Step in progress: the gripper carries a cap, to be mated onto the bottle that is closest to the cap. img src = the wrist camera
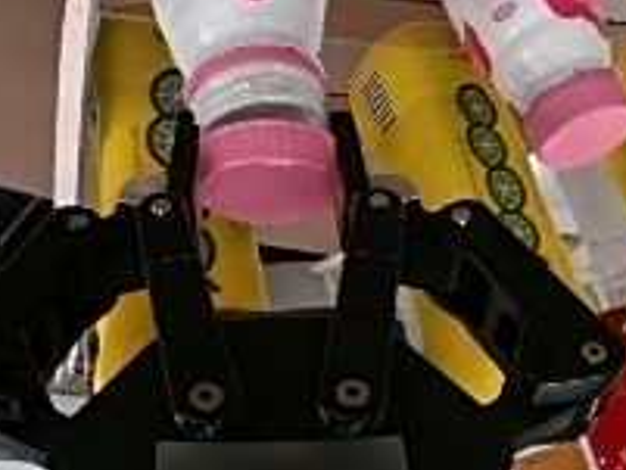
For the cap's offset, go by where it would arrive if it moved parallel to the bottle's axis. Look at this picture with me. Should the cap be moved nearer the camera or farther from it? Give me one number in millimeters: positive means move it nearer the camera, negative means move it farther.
+3.9 mm
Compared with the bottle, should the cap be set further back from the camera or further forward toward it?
Further forward
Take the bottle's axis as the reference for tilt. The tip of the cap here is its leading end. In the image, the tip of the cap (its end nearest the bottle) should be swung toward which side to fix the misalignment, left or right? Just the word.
left
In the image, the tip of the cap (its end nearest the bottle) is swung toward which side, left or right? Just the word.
right
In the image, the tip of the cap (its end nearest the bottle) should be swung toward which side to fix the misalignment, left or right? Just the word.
left
